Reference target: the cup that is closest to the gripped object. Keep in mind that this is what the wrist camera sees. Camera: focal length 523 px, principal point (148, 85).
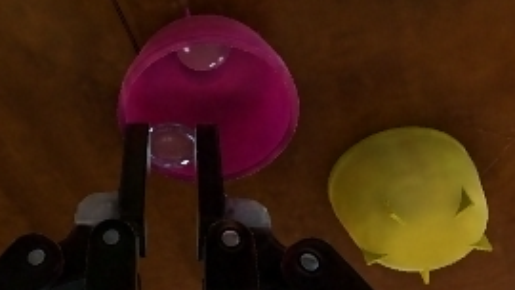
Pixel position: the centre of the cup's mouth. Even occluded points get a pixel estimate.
(207, 118)

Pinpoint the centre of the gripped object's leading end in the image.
(170, 139)

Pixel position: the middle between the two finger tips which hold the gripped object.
(170, 143)

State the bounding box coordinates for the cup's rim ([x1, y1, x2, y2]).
[124, 45, 291, 179]

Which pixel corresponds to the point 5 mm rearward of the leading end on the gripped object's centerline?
(170, 150)

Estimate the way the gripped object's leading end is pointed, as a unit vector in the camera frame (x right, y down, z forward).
[0.03, -0.62, 0.78]

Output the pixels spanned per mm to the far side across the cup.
2.5

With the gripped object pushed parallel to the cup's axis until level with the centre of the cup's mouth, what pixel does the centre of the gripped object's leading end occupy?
(170, 135)

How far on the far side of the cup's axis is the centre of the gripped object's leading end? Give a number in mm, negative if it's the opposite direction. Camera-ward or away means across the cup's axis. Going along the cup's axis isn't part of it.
7

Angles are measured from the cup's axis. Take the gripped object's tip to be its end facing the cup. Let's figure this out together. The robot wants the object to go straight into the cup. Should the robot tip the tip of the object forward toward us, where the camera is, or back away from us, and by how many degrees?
Back away from us, 5 degrees.

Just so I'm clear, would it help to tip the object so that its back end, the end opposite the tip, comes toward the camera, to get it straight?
Yes

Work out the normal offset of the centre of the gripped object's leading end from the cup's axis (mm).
14 mm
